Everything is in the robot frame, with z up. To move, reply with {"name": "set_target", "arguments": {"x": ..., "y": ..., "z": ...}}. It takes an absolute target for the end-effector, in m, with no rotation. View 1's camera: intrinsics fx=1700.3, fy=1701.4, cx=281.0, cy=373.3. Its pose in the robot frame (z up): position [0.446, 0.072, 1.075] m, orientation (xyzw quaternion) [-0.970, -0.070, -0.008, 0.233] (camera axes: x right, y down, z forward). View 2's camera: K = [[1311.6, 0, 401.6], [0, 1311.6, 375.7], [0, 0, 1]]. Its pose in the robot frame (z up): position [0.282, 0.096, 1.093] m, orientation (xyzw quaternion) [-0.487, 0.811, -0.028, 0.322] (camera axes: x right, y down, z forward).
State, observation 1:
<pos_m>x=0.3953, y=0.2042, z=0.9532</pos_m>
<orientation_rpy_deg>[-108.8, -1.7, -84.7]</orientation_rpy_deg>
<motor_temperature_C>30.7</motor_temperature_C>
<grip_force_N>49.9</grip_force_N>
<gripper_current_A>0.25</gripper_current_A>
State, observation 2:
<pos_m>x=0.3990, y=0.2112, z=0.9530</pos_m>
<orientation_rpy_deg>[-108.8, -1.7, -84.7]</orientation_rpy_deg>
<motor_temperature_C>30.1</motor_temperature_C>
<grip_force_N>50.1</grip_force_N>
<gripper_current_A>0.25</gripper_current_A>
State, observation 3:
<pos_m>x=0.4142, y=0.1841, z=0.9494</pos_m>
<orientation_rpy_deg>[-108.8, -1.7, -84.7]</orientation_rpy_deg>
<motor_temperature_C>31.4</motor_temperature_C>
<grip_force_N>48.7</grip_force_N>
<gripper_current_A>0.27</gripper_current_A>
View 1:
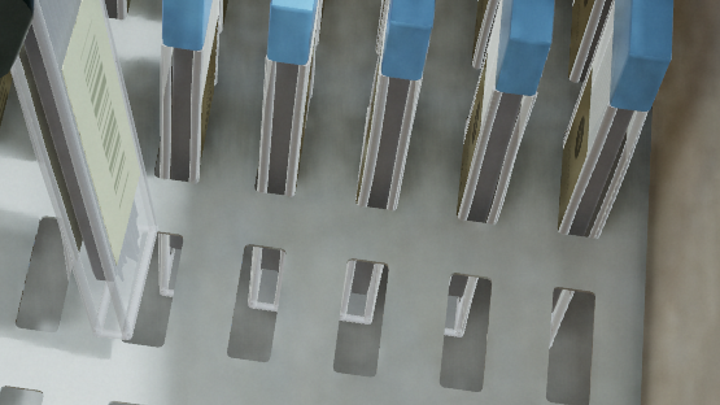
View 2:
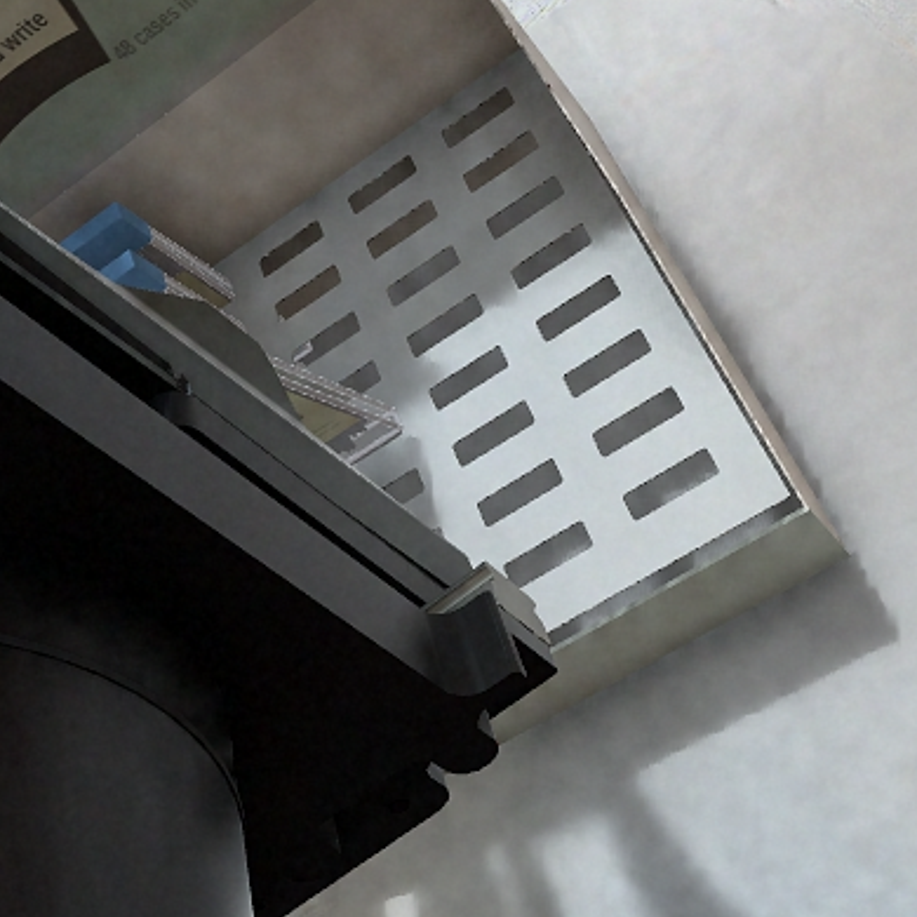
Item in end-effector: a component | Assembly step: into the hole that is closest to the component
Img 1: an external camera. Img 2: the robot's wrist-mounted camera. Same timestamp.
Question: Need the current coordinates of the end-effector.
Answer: x=0.4142, y=0.1841, z=0.9494
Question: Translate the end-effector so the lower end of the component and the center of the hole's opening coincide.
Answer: {"name": "set_target", "arguments": {"x": 0.4171, "y": 0.1867, "z": 0.9442}}
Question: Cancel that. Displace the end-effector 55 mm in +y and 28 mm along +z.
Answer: {"name": "set_target", "arguments": {"x": 0.4142, "y": 0.2391, "z": 0.9774}}
